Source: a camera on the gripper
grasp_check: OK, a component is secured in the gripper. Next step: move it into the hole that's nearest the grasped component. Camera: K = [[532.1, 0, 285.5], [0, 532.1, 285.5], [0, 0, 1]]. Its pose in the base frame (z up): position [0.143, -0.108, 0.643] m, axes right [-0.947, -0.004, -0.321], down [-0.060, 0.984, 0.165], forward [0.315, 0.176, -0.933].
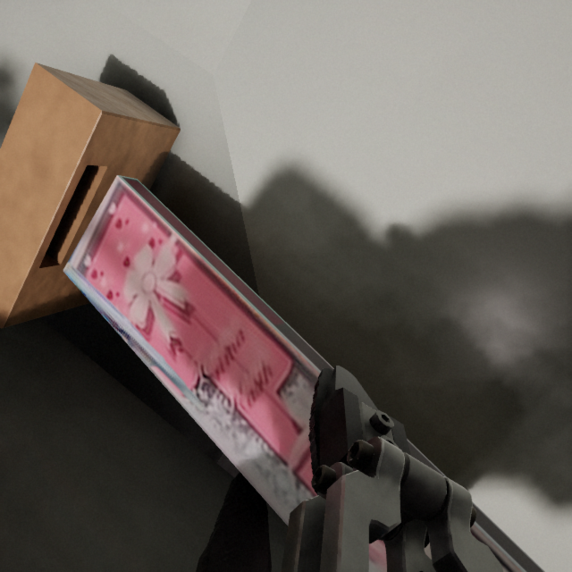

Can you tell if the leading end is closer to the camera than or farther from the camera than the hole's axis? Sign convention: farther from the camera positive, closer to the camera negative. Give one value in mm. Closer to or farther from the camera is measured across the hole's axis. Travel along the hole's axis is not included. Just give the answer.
1

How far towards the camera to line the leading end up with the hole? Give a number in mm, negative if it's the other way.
1

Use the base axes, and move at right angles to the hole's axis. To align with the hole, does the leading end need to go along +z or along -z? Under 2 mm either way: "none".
+z

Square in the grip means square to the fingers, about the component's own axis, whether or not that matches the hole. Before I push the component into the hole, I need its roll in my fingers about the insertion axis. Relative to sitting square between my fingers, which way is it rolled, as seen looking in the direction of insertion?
Clockwise

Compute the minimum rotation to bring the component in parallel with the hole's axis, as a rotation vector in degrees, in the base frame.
[-6, -9, 3]

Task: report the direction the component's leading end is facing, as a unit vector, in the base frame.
[0.80, -0.58, -0.18]

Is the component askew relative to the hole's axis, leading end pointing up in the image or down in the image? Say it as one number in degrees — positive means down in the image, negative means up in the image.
-7

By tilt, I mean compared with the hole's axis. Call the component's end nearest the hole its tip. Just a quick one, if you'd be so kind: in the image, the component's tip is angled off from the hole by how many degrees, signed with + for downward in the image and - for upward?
-7°

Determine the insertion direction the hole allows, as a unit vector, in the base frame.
[0.84, -0.54, 0.00]

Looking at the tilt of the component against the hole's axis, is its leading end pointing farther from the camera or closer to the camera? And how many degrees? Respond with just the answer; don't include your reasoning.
8° farther

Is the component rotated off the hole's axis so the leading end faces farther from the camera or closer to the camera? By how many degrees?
8° farther

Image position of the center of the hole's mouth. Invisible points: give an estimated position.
(72, 217)

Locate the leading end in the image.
(99, 225)

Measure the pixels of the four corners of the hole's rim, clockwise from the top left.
(86, 164), (108, 166), (61, 264), (38, 268)

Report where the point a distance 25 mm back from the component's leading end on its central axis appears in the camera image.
(135, 263)

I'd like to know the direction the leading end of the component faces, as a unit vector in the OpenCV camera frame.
[-0.69, -0.65, 0.31]

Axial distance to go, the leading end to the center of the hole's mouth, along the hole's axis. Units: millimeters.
11 mm

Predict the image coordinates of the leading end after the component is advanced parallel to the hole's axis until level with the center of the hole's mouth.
(80, 210)

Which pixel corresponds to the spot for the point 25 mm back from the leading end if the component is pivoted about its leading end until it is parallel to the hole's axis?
(144, 260)
